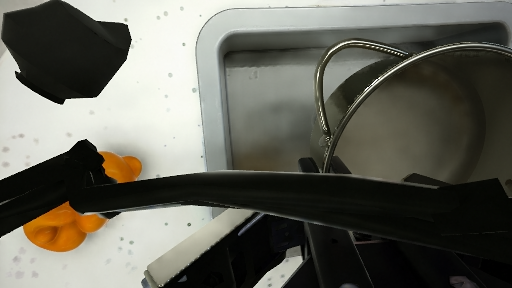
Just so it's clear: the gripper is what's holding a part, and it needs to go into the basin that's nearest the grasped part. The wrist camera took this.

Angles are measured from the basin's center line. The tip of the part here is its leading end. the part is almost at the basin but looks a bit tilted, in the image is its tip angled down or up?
its tip is angled up.
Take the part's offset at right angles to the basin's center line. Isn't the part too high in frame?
Yes
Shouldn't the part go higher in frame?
No
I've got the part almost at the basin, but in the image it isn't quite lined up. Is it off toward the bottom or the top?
top
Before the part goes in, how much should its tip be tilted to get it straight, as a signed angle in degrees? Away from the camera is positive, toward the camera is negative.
-6°
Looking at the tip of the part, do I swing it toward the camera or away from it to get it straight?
Toward
